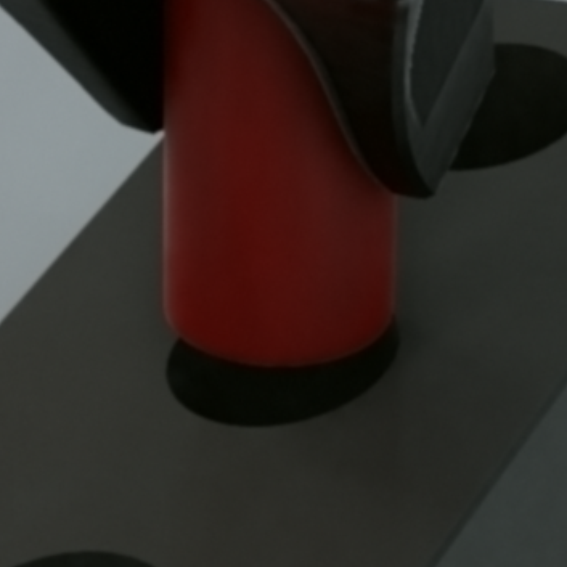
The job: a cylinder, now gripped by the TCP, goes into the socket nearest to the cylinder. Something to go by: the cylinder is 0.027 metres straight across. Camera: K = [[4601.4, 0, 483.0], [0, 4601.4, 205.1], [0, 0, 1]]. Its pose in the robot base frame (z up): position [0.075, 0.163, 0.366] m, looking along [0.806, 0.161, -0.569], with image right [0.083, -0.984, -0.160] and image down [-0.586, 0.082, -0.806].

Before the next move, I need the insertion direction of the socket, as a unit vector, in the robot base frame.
[0.00, 0.00, -1.00]
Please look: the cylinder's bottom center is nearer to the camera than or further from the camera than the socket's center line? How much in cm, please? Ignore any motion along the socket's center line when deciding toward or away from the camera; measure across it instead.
nearer, 0.02 cm
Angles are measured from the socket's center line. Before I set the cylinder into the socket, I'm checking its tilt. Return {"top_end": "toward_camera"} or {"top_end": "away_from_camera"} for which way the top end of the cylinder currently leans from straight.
{"top_end": "away_from_camera"}
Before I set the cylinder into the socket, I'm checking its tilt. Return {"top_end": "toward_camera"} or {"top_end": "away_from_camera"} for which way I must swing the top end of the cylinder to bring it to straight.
{"top_end": "toward_camera"}
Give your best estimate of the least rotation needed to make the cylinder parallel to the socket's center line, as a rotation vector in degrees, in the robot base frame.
[-10, -9, 0]
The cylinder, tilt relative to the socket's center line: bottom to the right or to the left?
left
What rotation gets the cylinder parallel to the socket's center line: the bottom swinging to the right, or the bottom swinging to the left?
right
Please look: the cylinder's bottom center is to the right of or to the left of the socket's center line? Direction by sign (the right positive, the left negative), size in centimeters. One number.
0.05
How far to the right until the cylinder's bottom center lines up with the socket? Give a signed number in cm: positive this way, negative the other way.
-0.05
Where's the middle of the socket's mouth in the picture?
(282, 352)
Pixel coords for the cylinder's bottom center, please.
(278, 315)
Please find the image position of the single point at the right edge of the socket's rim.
(398, 325)
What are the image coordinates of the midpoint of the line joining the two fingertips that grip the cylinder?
(312, 88)
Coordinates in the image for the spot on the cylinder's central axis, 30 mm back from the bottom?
(281, 85)
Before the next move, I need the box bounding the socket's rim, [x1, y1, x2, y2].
[165, 280, 400, 427]
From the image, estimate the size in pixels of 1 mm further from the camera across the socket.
5.0
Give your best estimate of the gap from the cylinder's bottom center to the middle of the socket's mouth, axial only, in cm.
0.55 cm
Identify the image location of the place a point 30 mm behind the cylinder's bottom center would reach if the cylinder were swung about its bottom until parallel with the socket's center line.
(229, 106)
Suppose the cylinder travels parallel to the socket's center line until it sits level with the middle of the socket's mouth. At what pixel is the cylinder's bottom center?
(287, 352)
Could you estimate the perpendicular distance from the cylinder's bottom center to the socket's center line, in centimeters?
0.05 cm
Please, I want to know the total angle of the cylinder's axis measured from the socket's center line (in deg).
14°
